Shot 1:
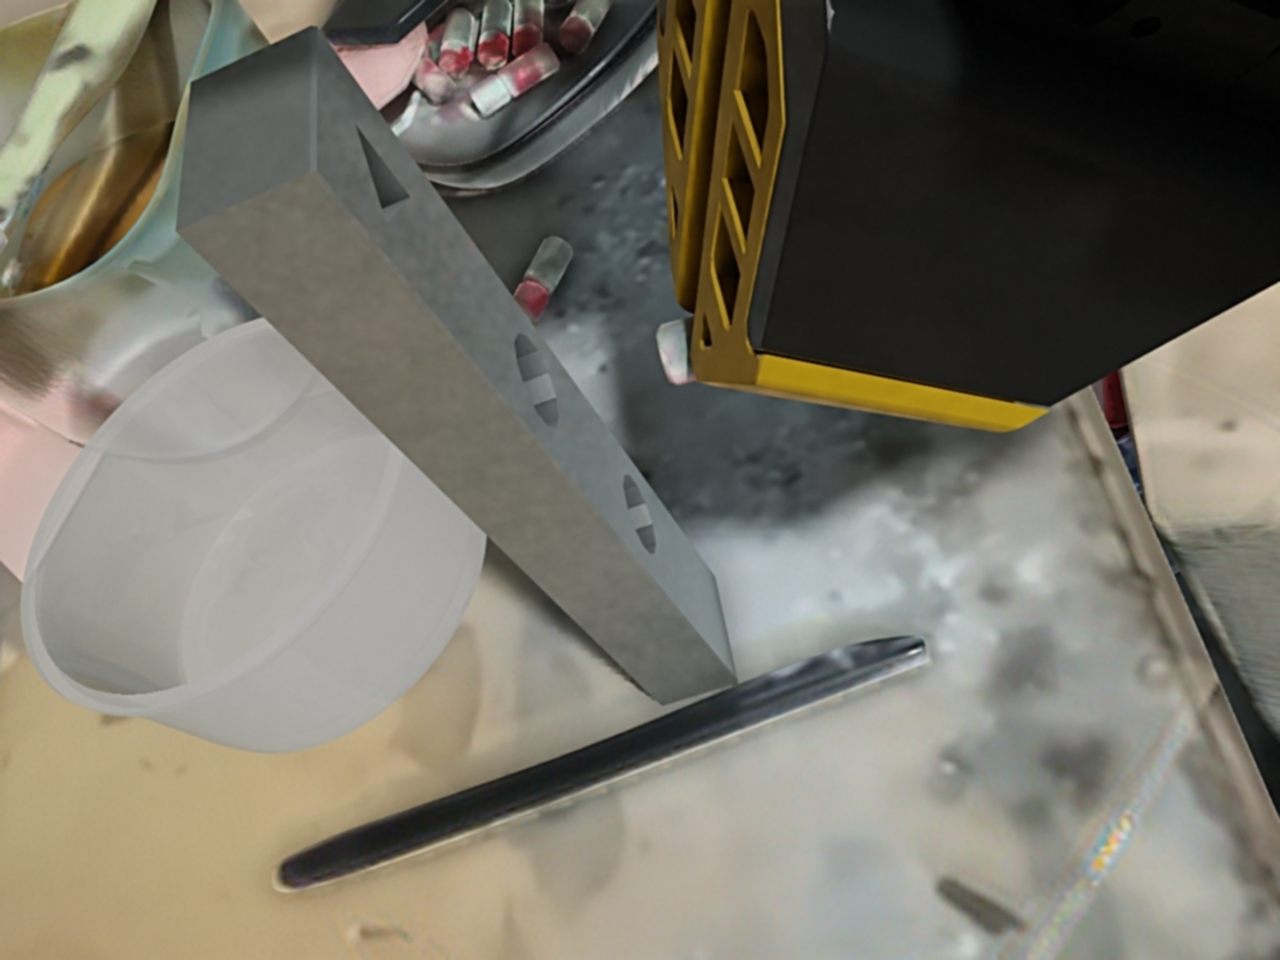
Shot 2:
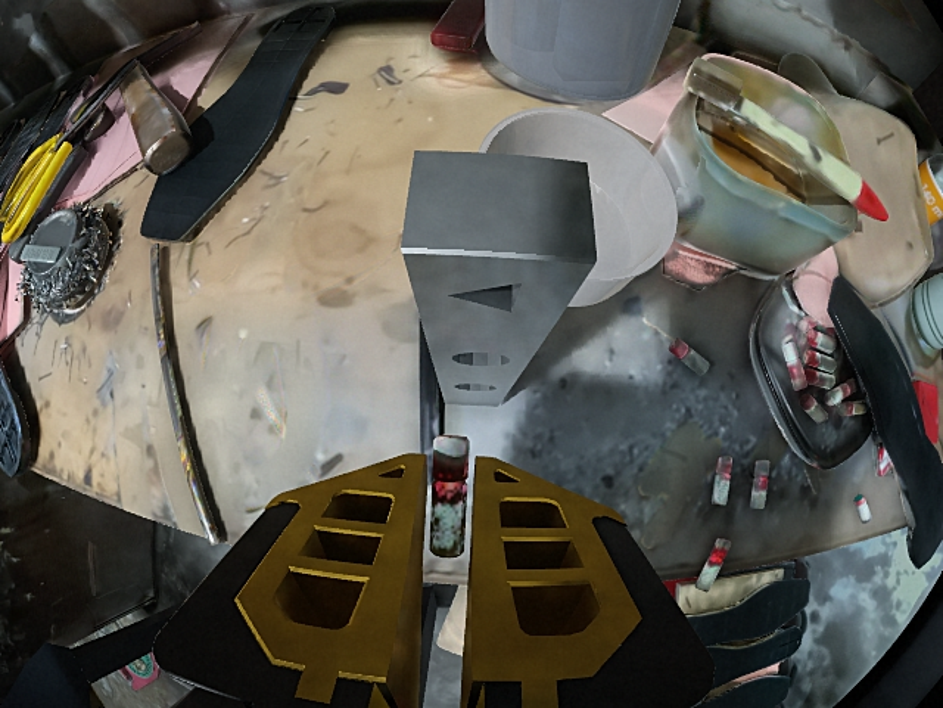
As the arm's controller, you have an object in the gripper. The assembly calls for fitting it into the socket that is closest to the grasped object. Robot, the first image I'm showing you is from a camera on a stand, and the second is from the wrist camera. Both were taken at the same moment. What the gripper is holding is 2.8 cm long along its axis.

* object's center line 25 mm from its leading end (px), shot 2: [447, 540]
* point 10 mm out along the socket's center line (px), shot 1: [602, 356]
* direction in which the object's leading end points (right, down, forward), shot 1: [-0.96, 0.25, 0.11]
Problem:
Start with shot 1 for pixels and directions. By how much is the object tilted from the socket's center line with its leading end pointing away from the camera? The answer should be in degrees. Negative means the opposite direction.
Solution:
-6
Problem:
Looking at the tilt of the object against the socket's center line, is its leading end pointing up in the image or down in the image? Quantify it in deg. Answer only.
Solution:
up, 5°
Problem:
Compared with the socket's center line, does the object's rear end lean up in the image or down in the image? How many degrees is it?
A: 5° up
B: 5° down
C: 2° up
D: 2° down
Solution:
B
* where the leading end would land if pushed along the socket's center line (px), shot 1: [534, 404]
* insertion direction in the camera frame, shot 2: [0.04, -0.97, 0.24]
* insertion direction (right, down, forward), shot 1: [-0.92, 0.32, 0.21]
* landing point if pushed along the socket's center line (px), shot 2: [456, 356]
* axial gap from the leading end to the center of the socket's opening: 18.8 mm
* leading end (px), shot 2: [452, 436]
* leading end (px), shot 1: [662, 357]
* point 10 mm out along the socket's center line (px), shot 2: [479, 400]
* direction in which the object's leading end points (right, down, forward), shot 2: [0.05, -0.99, 0.12]
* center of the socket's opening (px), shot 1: [537, 380]
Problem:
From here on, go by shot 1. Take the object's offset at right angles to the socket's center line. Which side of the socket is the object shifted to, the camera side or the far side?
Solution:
The camera side, 5.6 mm.
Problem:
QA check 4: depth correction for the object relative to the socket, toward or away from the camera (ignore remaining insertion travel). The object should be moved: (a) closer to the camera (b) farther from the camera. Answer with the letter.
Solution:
b
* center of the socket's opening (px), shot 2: [481, 359]
